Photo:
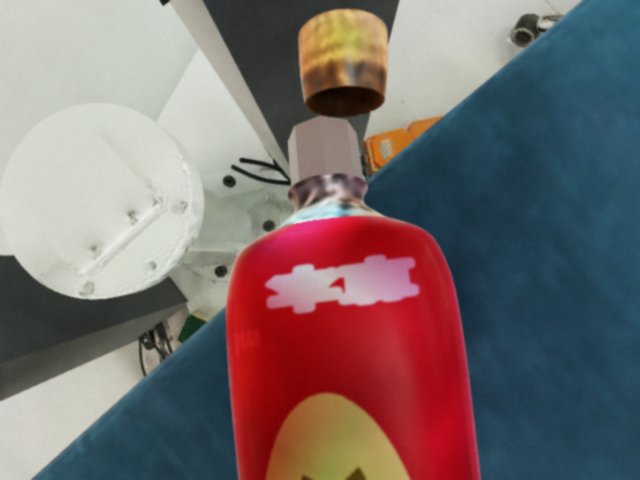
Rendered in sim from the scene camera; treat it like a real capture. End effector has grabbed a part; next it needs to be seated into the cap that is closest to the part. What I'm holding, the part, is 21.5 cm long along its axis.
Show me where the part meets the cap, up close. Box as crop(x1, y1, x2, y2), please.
crop(100, 0, 490, 390)
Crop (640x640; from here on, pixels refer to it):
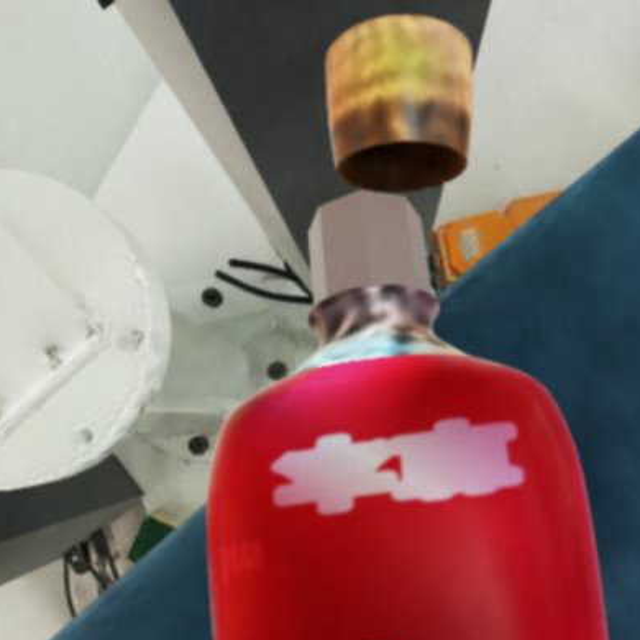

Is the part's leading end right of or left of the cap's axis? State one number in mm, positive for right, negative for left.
-8.4

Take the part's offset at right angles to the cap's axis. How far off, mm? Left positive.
8.4 mm

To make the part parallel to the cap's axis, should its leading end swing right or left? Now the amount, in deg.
4 degrees right

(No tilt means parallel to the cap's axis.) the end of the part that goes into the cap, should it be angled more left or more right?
right

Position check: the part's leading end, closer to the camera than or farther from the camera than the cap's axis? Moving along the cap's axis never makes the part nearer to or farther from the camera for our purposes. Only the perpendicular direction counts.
farther

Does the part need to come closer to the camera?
Yes.

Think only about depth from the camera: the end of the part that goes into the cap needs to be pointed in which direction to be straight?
Toward the camera

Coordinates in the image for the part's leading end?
[364, 225]

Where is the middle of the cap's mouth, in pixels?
[401, 168]

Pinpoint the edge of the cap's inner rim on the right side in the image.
[463, 166]

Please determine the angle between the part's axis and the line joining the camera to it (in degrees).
56

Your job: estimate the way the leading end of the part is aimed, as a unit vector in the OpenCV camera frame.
[-0.09, -0.94, 0.33]

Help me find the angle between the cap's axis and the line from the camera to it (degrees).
68

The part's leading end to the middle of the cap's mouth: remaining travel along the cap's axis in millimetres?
10.1 mm

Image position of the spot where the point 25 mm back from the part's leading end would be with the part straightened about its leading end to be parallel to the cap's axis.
[367, 338]

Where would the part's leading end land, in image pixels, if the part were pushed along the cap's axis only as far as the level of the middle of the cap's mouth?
[363, 180]
